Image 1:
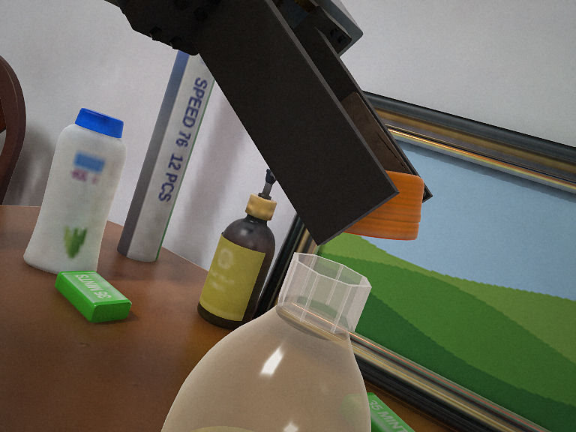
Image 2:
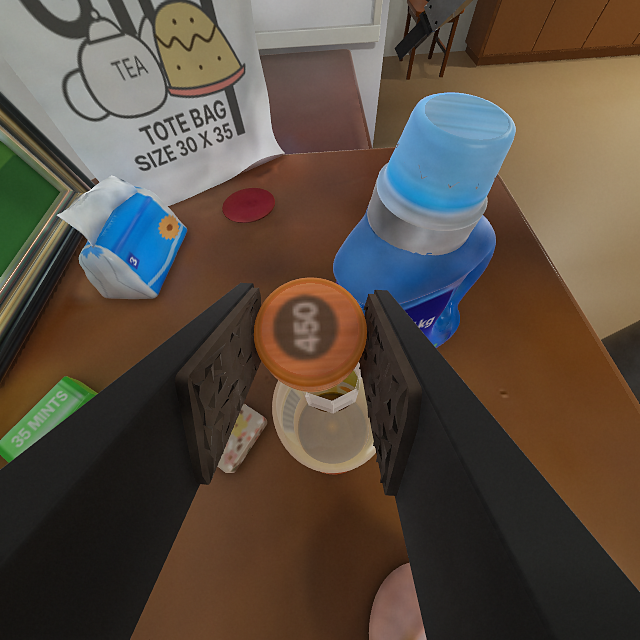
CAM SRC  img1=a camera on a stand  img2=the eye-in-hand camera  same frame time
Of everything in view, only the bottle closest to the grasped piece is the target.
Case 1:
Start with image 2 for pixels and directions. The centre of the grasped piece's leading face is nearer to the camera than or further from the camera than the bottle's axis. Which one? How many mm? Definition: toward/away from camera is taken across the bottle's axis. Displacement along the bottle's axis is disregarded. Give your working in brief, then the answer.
Image 2: lower end at (312, 342), bottle at (329, 368)
Image 1: lower end at (364, 230), bottle at (331, 269)
Let g be the gap along the axis, d the offset away from image 2's camera, and s the offset to the right in image 2
s ≈ -5.0 mm
In image 2 it looks 8.7 mm out along the axis: 0.33 g + 0.94 d + 0.07 s = 8.7
In image 1 it looks 15.0 mm out along the axis: 0.98 g - 0.04 d - 0.21 s = 15.0
Solving: g = 14.4 mm, d = 4.6 mm
=> Further, 4.6 mm
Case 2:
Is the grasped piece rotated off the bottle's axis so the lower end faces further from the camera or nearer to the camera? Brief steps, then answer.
If it were straight, the grasped piece would be seen about 25° from end-on
It's seen about 13° from end-on
Its rear end leans 25 - 13 = 12° nearer to the camera, so its lower end points further from the camera
=> Further
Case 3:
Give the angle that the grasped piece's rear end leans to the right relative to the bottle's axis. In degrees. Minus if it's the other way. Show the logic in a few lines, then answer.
Lower end at (312, 342)
10 mm back along its center line: (311, 335)
If it were straight, that would be at (309, 328)
The difference has a component of 0.8 px to the right
At about 3.35 px/mm, that's 0.8 / 3.35 = 0.2 mm
Its rear end leans asin(0.2 / 10) = 1° that way, so its lower end points to the left
=> 1
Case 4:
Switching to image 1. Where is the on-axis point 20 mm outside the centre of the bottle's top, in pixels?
(354, 208)
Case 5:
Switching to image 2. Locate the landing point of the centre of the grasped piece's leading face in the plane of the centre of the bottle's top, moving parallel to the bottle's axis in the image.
(314, 358)
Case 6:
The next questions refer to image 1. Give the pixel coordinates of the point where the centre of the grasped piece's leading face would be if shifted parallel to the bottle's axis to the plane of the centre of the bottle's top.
(348, 272)
